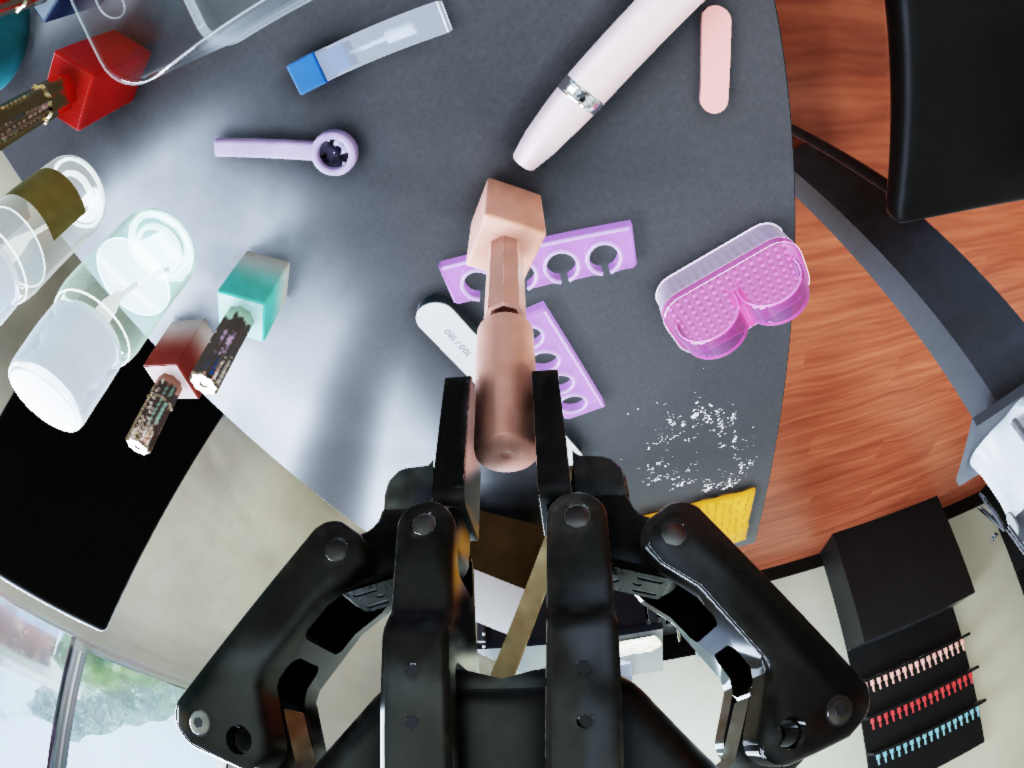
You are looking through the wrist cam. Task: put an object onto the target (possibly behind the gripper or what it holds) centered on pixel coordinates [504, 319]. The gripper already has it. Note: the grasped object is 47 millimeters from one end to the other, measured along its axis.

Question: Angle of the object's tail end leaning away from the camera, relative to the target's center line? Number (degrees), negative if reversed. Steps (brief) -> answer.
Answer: If it were straight, the object would be seen about 41° from end-on
It's seen about 39° from end-on
Its tail end leans 41 - 39 = 2° closer to the camera, so its leading end points farther from the camera
Answer: -2
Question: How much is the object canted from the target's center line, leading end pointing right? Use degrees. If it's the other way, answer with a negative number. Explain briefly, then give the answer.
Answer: Leading end at [505, 334]
30 mm back along its center line: [506, 404]
If it were straight, that would be at [505, 406]
The difference has a component of 1.1 px right
At about 3.66 px/mm, that's 1.1 / 3.66 = 0.3 mm
Its tail end leans asin(0.3 / 30) = 1° that way, so its leading end points left
Answer: -1
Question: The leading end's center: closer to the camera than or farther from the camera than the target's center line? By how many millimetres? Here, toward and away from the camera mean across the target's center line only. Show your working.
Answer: Leading end at [505, 334], target at [504, 319]
Gap along the axis ≈ 4.8 mm
Pushed straight on, it lands at [505, 324]
Its miss has a component of 5.6 px farther from the camera
Scale that way ≈ 2.38 px/mm
Offset = 5.6 / 2.38 = 2.4 mm
Answer: Farther, 2.4 mm
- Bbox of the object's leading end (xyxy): [476, 311, 533, 355]
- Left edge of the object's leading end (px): [476, 334]
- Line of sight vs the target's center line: 39°
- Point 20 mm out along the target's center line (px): [504, 362]
